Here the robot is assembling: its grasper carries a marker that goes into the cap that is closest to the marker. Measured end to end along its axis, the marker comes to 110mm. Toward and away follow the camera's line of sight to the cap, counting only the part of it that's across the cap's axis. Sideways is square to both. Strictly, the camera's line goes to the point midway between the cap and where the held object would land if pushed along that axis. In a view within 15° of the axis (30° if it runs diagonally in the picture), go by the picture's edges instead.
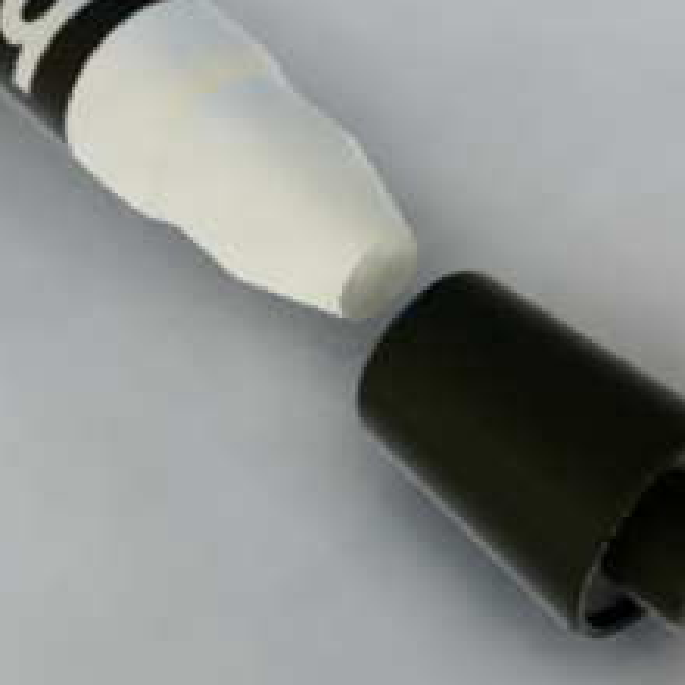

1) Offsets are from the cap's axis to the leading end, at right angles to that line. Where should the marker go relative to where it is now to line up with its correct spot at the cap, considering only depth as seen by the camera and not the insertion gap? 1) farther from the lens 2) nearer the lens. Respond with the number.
1
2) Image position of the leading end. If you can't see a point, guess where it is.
(379, 277)
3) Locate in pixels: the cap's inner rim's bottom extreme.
(370, 432)
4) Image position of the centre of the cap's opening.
(429, 355)
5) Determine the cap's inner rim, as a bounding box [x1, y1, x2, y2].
[358, 273, 496, 435]
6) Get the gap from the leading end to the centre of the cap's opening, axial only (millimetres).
5.7
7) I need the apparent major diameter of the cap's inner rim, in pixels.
193
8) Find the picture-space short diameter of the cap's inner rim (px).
89
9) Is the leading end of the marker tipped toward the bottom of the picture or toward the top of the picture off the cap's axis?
Down
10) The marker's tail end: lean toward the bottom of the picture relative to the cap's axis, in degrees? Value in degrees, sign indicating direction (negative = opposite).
-2.2
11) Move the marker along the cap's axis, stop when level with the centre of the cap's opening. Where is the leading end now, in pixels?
(432, 317)
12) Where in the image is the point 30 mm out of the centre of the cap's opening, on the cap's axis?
(179, 162)
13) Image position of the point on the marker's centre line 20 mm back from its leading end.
(213, 140)
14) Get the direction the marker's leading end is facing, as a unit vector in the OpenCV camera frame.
[0.64, 0.54, -0.54]
